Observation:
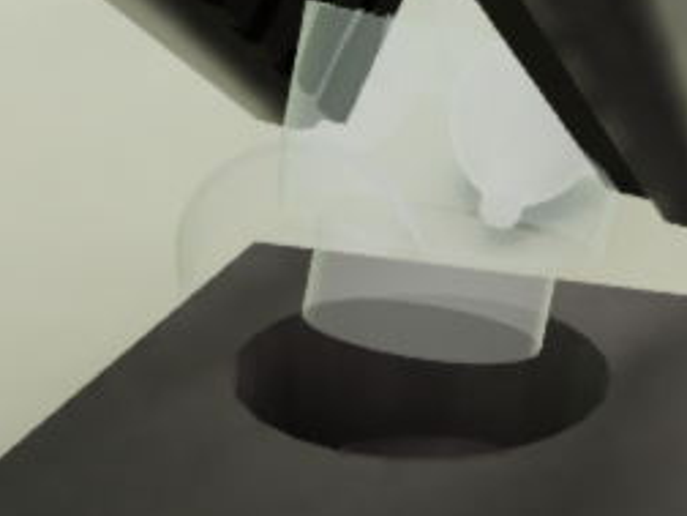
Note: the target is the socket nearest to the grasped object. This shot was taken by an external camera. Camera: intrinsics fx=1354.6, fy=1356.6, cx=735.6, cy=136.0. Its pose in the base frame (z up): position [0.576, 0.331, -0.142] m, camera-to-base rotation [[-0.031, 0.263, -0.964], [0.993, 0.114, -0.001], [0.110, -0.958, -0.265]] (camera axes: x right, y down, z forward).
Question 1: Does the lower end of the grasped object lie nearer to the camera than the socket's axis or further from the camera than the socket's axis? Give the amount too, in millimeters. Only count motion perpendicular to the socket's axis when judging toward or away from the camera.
0 mm

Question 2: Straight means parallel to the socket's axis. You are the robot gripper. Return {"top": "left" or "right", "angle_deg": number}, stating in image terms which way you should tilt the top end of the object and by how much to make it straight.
{"top": "left", "angle_deg": 8}

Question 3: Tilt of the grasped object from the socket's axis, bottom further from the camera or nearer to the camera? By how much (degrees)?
11° nearer

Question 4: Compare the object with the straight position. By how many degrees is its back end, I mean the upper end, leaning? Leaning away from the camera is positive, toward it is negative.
+11°

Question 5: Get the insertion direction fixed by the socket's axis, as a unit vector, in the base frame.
[0.00, 0.00, -1.00]

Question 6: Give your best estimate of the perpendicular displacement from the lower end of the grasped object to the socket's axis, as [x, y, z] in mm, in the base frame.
[-0.1, 0.3, 0.0]
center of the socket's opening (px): [426, 366]
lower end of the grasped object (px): [423, 329]
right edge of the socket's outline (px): [610, 368]
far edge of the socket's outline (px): [430, 293]
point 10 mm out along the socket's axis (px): [434, 210]
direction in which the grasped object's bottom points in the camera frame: [-0.20, 0.98, 0.05]
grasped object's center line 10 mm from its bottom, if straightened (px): [432, 170]
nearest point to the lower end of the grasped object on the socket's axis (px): [428, 328]
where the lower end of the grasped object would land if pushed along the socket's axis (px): [421, 366]
